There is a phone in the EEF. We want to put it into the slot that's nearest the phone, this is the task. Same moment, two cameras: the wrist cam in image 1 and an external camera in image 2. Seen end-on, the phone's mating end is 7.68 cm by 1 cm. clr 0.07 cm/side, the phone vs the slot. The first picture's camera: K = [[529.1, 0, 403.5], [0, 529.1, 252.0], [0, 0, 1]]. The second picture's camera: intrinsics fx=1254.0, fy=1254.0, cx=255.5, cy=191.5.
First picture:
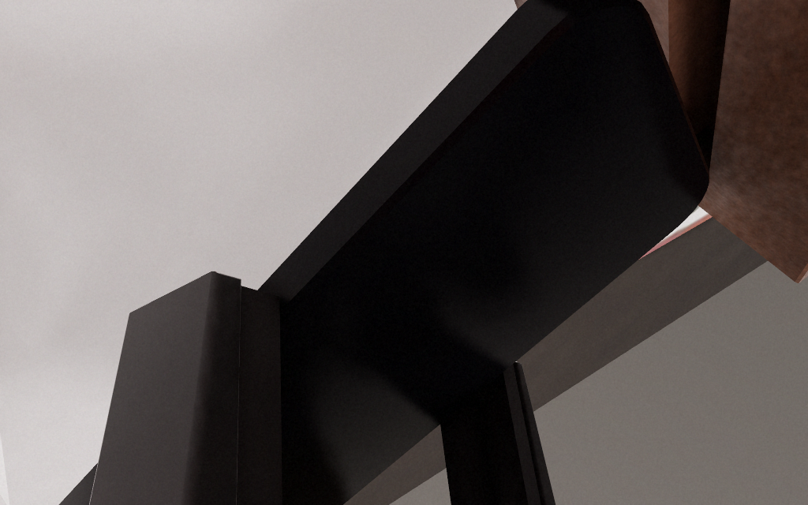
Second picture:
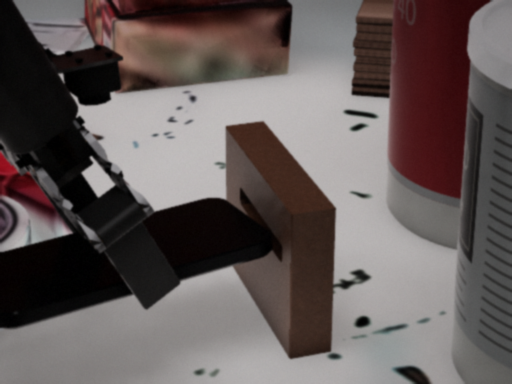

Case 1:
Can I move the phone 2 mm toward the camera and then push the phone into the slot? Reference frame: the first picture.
Not yet. That move goes the wrong way. Tilt the phone's back end 9 degrees toward the camera, pivoting on its leading end. Twist it 5 degrees clockwise, as seen from its back end. Move the phone 2 mm away from the camera. Then guide it straight in.
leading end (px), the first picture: (670, 98)
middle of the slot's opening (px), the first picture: (693, 77)
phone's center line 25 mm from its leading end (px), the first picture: (563, 196)
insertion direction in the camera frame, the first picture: [0.74, -0.66, -0.13]
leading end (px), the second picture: (249, 222)
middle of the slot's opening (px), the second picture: (260, 223)
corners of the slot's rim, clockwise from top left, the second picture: (239, 186), (282, 246), (282, 264), (240, 203)
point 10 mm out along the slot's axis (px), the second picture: (243, 226)
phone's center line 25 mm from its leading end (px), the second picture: (209, 233)
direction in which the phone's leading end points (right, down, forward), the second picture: [0.89, -0.24, 0.39]
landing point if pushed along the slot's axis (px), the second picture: (259, 220)
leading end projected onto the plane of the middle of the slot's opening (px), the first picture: (698, 74)
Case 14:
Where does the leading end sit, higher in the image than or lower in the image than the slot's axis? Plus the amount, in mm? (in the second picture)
2 mm higher
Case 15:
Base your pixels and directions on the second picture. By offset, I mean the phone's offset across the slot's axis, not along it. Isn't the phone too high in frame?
Yes
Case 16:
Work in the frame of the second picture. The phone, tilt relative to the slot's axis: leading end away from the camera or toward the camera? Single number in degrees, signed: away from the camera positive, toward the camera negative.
7
